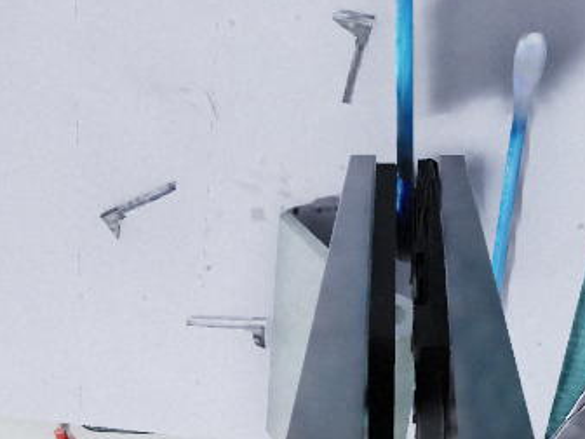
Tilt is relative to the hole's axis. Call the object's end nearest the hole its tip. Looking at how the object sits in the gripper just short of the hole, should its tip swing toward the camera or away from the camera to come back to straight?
Its tip should swing 2.2° away from the camera.
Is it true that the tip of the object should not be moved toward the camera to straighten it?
Yes
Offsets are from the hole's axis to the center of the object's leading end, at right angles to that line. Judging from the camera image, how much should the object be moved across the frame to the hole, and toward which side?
2.0 mm toward the left
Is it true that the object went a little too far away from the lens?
No
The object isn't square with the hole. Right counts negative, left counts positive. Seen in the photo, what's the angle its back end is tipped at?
6.4°
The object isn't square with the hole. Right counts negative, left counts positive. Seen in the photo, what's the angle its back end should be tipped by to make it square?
-6.4°
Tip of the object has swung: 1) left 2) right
2
